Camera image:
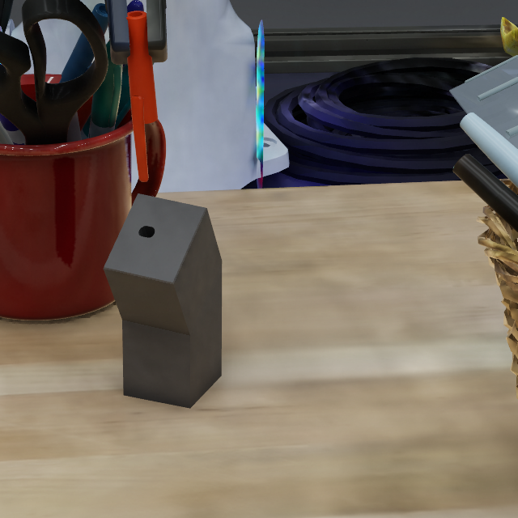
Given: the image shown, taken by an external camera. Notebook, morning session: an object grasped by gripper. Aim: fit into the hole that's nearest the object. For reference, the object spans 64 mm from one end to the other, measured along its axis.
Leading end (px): [144, 181]
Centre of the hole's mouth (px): [146, 231]
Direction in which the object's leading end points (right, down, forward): [0.06, 0.89, 0.44]
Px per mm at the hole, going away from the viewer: 2.1

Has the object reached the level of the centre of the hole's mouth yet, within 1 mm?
No
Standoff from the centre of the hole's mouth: 22.0 mm
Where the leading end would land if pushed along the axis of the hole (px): [155, 215]

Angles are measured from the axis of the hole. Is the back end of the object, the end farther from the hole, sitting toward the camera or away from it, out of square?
Away from it

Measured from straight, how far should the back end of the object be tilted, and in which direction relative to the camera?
27°, toward the camera

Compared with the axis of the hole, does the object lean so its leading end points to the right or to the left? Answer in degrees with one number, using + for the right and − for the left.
-12

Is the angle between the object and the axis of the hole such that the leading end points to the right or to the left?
Left

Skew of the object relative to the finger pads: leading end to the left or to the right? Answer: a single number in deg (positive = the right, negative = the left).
2

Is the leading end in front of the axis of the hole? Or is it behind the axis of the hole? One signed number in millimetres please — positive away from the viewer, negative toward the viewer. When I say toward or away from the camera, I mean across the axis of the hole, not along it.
5.9

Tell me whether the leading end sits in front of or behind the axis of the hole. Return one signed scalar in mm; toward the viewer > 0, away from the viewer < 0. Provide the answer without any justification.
-5.9
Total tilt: 29°
